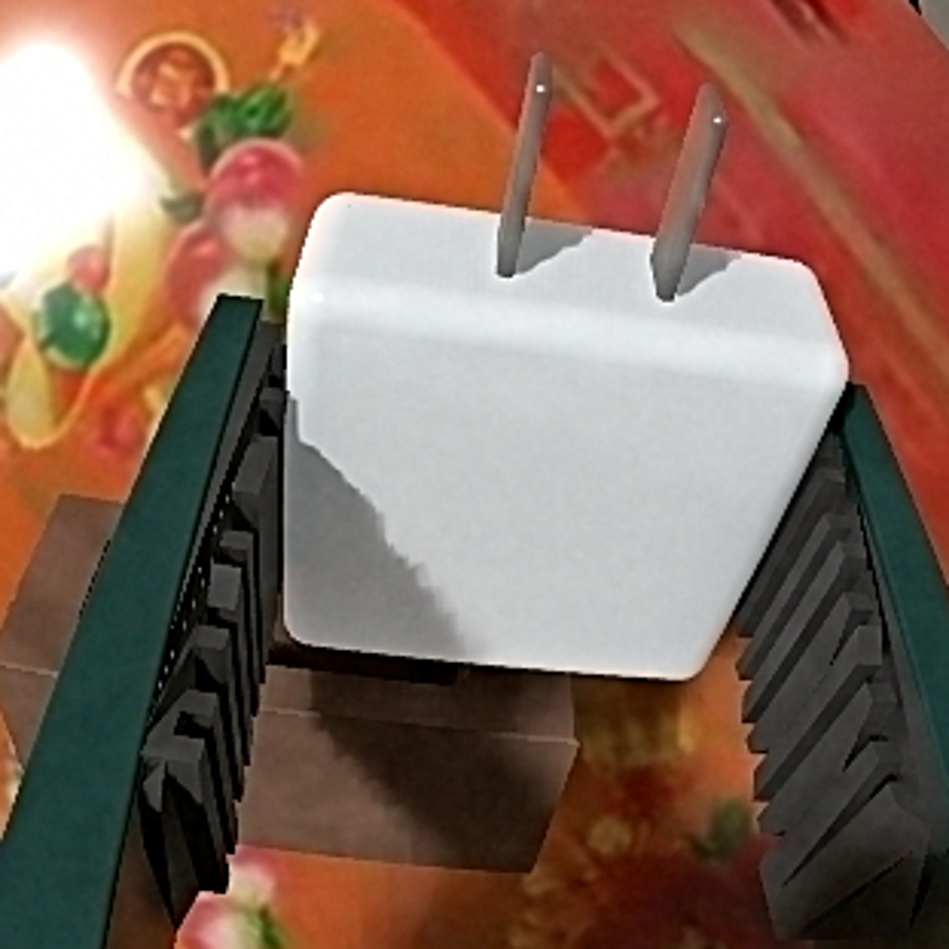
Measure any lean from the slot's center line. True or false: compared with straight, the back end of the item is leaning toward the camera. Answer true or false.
true
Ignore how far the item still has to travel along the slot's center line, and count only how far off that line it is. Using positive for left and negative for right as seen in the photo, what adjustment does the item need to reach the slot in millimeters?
+24 mm
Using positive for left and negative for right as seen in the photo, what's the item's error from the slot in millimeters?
-24 mm
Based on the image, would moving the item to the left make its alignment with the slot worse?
No
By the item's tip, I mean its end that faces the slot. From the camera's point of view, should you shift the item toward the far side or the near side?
The far side
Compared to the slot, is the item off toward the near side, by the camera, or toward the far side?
Toward the near side, 5 mm.
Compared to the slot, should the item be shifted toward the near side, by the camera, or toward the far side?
Toward the far side, 5 mm.
